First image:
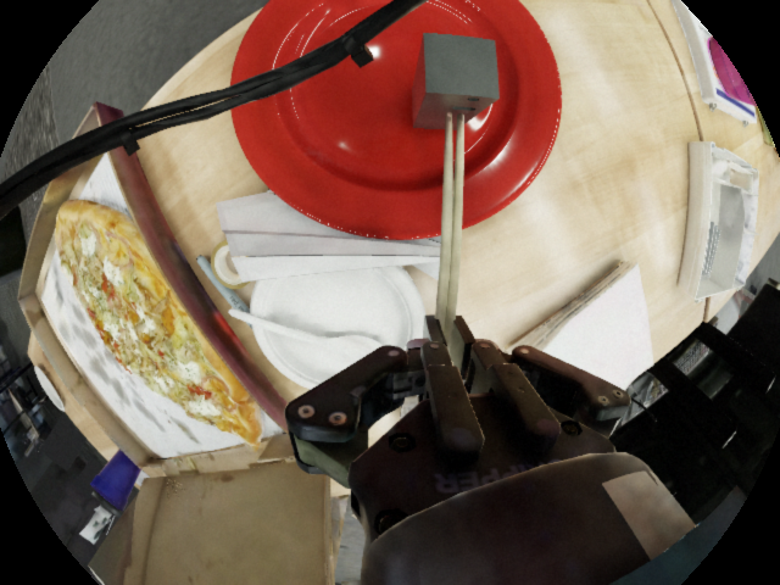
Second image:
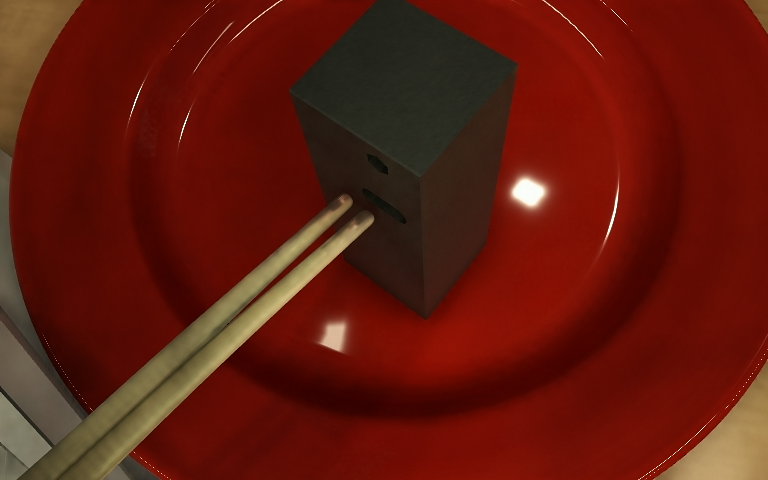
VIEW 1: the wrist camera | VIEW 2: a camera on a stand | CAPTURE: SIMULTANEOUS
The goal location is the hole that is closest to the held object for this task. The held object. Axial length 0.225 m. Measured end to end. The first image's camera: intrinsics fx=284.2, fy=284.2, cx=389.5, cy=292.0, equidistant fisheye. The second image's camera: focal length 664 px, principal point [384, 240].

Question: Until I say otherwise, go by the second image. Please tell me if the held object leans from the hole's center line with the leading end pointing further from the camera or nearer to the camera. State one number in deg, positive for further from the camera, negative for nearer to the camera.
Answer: 7
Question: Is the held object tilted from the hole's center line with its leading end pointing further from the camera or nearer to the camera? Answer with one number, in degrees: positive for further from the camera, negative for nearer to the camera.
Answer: 7
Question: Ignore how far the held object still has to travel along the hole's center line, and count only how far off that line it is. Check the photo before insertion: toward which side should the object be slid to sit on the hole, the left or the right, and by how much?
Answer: The right, 4.4 mm
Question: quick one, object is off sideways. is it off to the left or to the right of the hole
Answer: to the left
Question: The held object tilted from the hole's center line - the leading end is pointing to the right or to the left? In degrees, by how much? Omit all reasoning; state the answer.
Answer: right, 6°
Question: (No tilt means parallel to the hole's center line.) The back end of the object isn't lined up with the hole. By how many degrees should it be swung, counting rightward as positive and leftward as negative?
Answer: +6°
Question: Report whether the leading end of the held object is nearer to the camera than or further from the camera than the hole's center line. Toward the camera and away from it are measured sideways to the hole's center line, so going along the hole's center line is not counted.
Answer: further
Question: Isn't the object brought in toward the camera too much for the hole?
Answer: No
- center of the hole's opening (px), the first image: [464, 108]
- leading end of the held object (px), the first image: [454, 113]
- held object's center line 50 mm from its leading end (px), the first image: [452, 200]
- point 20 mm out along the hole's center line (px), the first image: [464, 142]
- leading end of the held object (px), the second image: [359, 205]
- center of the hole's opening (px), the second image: [384, 206]
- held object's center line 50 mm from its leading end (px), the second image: [194, 355]
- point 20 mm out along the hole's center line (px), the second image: [328, 270]
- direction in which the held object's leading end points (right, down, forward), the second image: [0.67, -0.64, 0.39]
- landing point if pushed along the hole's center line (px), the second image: [367, 196]
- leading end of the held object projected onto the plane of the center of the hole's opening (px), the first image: [454, 108]
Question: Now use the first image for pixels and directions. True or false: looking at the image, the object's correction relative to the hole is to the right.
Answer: True
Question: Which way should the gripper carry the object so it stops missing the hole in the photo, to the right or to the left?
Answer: It should carry it to the right.
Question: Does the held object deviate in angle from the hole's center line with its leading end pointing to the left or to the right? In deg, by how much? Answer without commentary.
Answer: right, 1°
